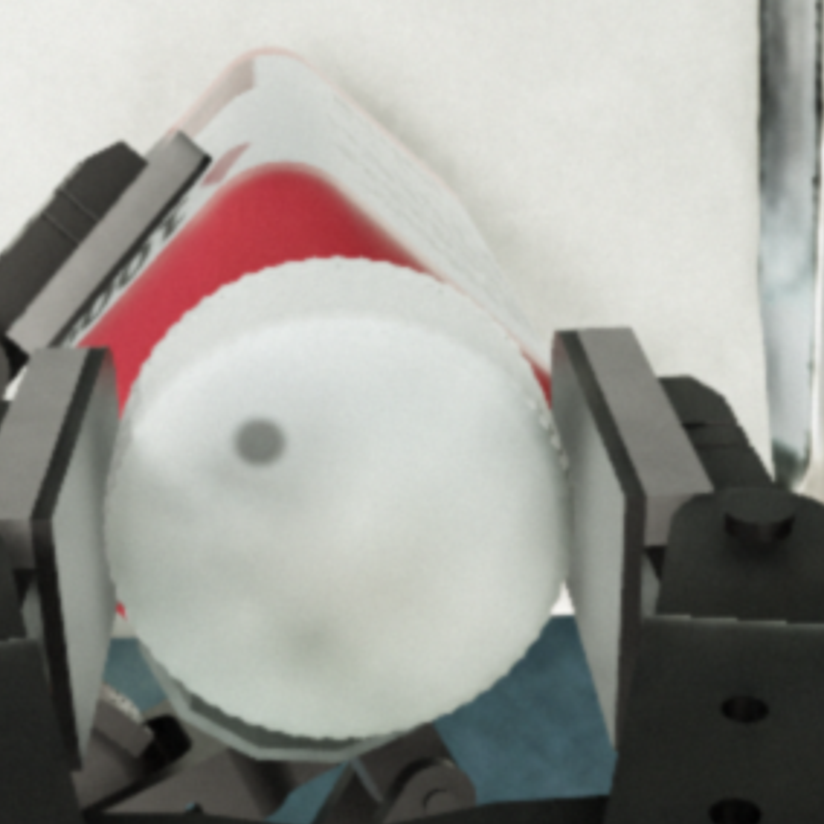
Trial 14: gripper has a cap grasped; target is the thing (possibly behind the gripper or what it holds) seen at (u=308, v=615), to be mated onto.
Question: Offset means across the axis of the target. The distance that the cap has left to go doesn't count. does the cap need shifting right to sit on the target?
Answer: no

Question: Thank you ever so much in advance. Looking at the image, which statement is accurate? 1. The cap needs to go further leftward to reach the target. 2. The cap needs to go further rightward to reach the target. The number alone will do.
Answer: 1

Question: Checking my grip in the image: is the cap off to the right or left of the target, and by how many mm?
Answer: Right, 3.9 mm

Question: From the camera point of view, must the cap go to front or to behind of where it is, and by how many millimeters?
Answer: To behind, 18.3 mm

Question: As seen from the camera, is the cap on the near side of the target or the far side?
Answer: near
